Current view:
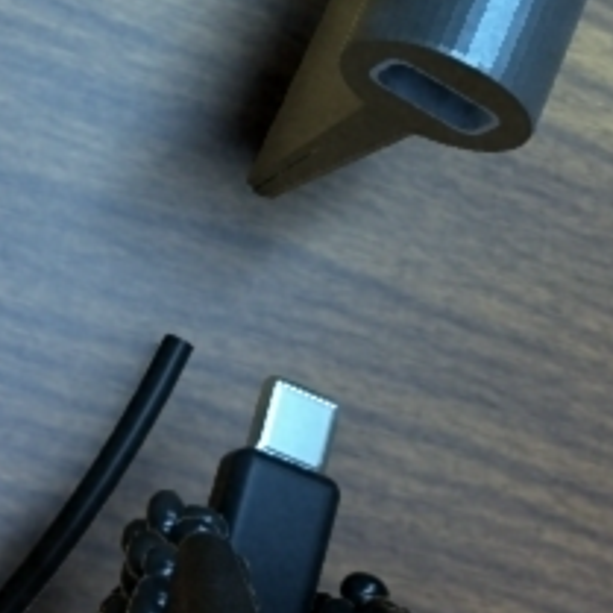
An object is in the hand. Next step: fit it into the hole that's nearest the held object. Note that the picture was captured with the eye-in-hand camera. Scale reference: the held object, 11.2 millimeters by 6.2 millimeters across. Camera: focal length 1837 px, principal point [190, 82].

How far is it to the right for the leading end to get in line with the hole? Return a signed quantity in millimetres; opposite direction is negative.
0.4
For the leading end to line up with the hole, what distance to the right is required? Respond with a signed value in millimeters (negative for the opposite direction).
0.4
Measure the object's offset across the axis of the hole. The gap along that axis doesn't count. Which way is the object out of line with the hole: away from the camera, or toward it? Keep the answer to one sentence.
It is out of line toward the camera.
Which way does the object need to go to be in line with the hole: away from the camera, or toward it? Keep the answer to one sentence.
It needs to go away from the camera.
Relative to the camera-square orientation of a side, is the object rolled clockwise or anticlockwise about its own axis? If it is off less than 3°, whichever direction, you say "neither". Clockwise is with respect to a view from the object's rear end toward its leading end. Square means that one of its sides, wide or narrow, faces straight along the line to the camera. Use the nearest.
Clockwise
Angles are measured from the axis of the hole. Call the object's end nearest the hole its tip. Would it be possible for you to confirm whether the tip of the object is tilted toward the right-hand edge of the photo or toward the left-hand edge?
It is tilted toward the left-hand edge.
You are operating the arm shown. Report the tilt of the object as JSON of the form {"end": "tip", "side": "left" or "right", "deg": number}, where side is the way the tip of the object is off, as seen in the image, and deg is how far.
{"end": "tip", "side": "left", "deg": 8}
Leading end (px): [305, 387]
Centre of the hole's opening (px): [434, 97]
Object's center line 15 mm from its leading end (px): [262, 542]
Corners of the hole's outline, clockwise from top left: [370, 77], [399, 59], [499, 118], [467, 134]
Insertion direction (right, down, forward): [0.41, -0.83, 0.37]
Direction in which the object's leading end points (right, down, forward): [0.28, -0.86, 0.42]
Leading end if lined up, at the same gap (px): [306, 394]
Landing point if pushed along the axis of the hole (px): [433, 89]
